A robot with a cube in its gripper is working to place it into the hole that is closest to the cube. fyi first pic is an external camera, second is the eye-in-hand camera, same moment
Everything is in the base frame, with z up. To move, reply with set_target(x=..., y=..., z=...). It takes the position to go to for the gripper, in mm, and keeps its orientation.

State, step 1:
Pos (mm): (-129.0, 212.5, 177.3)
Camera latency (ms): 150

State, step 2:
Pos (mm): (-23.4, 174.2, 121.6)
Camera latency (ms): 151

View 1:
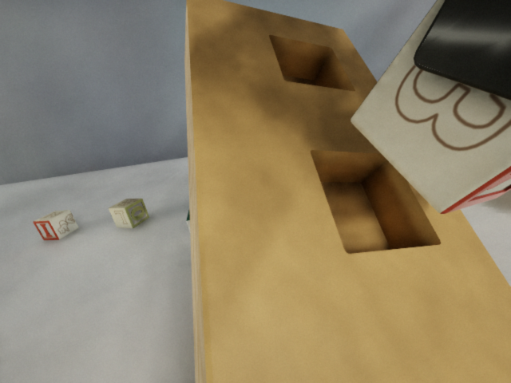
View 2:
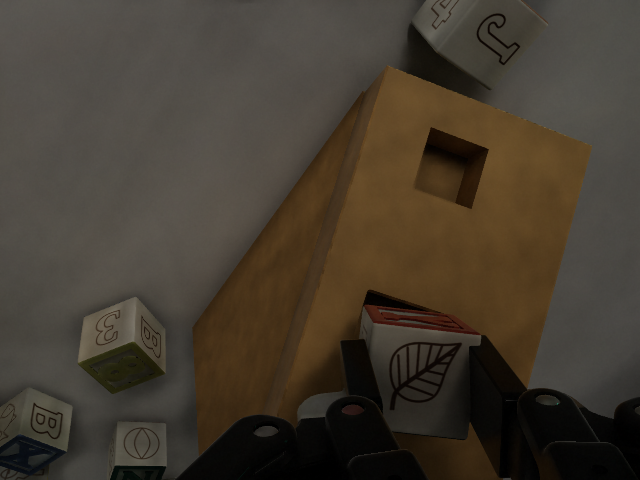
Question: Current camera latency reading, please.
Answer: 151 ms

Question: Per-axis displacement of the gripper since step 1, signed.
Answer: (105.6, -38.3, -55.7)

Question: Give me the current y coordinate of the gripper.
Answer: 174.2
